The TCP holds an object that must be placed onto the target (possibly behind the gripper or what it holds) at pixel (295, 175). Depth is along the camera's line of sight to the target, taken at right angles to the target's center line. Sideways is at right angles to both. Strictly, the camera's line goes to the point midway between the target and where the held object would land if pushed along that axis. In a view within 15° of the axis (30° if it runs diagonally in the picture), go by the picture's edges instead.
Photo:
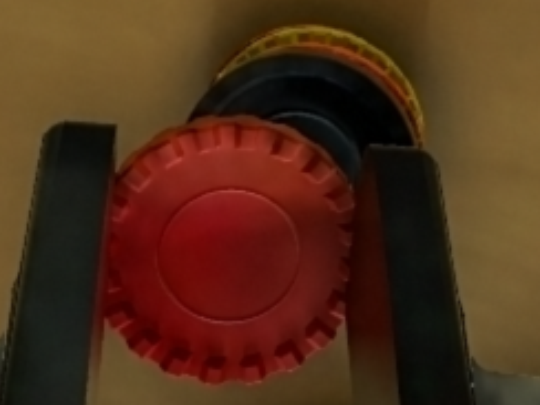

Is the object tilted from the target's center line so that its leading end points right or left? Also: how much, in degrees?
Left, 12°
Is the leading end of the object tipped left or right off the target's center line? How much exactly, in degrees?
Left, 12°
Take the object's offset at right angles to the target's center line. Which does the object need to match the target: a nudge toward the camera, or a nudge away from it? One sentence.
It needs a nudge toward the camera.
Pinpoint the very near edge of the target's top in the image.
[348, 65]
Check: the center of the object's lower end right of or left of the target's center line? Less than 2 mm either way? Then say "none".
Left
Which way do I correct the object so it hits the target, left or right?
right
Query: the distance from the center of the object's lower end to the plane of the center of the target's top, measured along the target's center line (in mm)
14.7 mm
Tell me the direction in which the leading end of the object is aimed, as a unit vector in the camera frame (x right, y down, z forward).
[-0.08, -0.24, 0.97]
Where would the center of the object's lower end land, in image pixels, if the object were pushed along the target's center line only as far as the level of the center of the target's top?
[247, 208]
